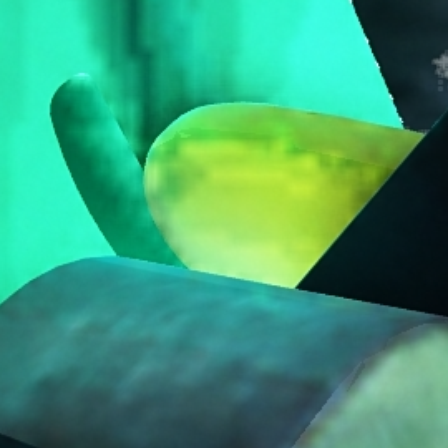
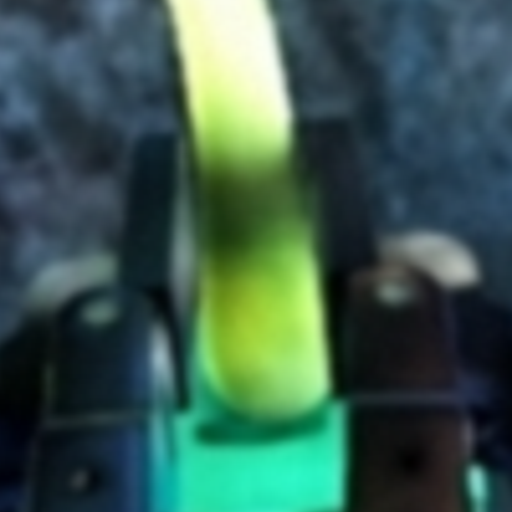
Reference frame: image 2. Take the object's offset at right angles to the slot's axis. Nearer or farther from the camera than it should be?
farther

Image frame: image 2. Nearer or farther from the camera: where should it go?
nearer

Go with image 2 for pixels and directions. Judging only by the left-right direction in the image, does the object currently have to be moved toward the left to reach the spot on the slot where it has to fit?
Yes

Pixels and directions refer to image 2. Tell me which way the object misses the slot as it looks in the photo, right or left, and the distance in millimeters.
Right, 3.8 millimeters

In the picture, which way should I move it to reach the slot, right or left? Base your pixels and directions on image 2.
left

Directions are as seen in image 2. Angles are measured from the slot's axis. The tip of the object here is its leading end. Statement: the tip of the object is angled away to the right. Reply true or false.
true
